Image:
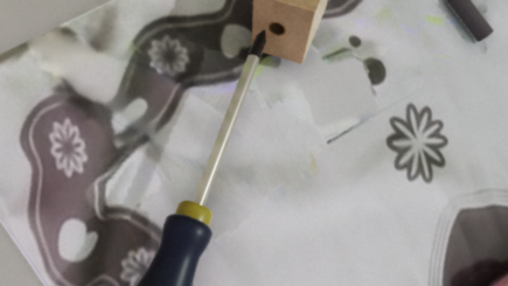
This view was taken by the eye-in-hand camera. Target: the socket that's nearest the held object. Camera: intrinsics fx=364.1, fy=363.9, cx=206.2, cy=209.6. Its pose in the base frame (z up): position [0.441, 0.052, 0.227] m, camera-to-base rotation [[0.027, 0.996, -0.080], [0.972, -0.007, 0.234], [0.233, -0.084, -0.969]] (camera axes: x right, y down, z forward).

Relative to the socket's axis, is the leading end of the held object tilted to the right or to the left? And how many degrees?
3° left
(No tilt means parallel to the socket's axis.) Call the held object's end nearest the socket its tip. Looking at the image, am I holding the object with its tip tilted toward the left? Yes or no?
Yes
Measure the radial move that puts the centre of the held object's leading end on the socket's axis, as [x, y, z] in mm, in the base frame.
[2.6, 5.5, -1.8]
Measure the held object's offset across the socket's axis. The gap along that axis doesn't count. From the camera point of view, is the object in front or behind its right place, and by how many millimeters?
In front, 2.6 mm
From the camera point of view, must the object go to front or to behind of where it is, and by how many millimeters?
To behind, 2.6 mm
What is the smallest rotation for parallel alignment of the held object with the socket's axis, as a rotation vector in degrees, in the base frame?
[1, 1, -3]
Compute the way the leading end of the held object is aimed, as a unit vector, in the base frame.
[-0.92, 0.39, -0.02]
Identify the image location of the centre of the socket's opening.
[277, 28]
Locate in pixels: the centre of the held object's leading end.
[264, 31]
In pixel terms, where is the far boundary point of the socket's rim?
[274, 33]
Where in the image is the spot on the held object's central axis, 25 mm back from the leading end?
[248, 71]
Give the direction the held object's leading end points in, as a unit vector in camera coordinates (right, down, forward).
[0.35, -0.92, 0.19]
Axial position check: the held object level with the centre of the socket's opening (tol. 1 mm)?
no
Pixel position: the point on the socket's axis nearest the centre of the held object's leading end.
[272, 38]
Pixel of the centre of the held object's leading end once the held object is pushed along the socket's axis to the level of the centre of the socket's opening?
[268, 20]
